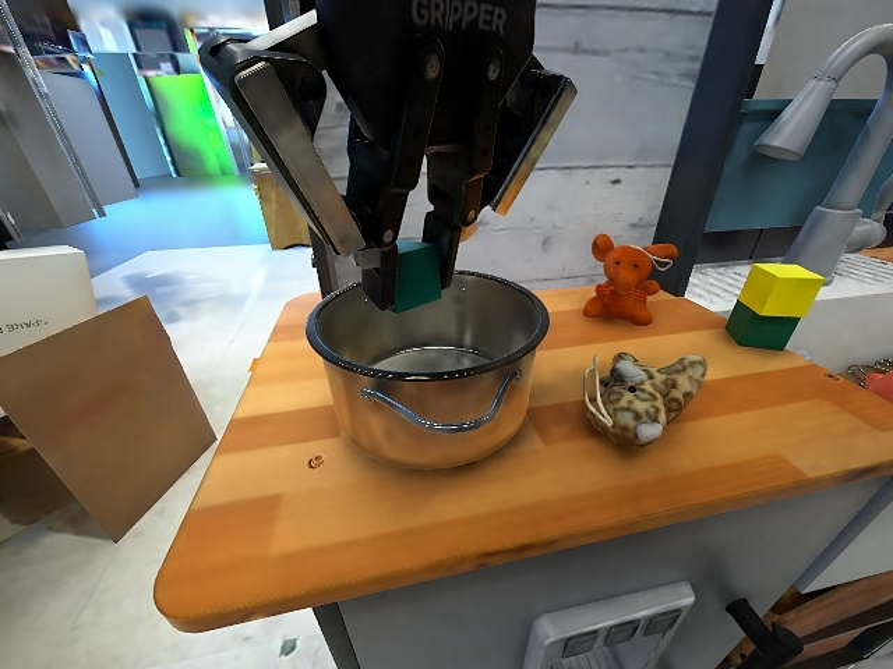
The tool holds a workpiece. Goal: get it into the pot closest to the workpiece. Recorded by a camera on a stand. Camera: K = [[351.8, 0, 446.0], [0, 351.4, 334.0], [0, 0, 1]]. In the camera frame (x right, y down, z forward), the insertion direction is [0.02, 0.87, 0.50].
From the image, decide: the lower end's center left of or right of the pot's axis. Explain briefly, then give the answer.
Lower end at (405, 299), pot at (428, 307)
Gap along the axis ≈ 4.1 mm
Pushed straight in, it lands at (405, 306)
Its miss has a component of 22.9 px left
Scale that way ≈ 1.81 px/mm
Offset = 22.9 / 1.81 = 12.7 mm
=> left
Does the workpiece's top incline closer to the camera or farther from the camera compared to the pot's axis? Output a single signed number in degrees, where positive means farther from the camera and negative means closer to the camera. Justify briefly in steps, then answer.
If it were straight, the workpiece would be seen about 66° from end-on
It's seen about 71° from end-on
Its top leans 71 - 66 = 5° farther from the camera, so its lower end points closer to the camera
=> 5
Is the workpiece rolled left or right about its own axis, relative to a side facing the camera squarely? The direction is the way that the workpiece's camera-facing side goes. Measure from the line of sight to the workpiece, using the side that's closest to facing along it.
right
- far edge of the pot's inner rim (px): (423, 271)
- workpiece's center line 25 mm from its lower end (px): (398, 254)
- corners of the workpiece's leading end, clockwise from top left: (369, 301), (412, 287), (442, 298), (396, 314)
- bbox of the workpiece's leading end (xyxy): [369, 287, 442, 314]
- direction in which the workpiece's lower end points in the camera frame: [0.09, 0.90, 0.43]
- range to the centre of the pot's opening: 19.5 cm
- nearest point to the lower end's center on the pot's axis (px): (428, 300)
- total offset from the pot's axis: 13.0 mm
